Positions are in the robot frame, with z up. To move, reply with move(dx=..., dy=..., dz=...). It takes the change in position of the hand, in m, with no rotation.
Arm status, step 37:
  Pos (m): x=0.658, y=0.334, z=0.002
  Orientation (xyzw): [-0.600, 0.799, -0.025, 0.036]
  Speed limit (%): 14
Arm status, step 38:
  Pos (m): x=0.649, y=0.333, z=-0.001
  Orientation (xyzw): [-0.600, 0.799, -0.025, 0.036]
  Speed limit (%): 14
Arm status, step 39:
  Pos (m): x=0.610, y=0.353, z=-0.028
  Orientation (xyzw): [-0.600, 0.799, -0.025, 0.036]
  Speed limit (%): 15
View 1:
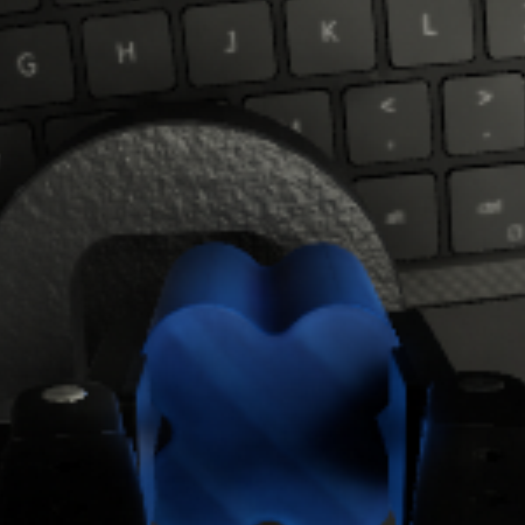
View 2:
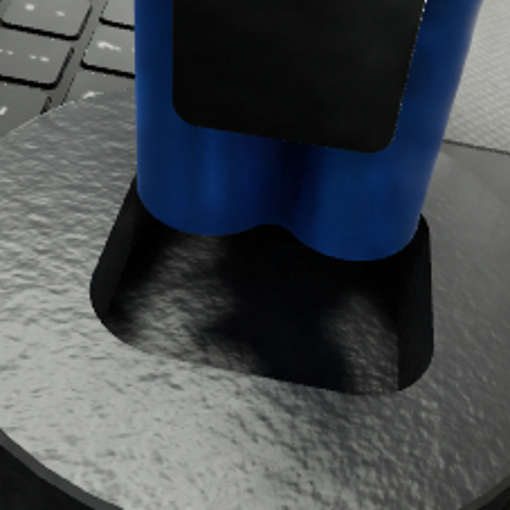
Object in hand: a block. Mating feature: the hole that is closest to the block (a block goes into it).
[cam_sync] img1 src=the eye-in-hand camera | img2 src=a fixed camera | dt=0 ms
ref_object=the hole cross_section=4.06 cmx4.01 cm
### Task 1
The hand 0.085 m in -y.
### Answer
move(dx=0.000, dy=-0.085, dz=0.000)
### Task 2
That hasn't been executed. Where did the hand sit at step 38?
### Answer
x=0.649, y=0.333, z=-0.001
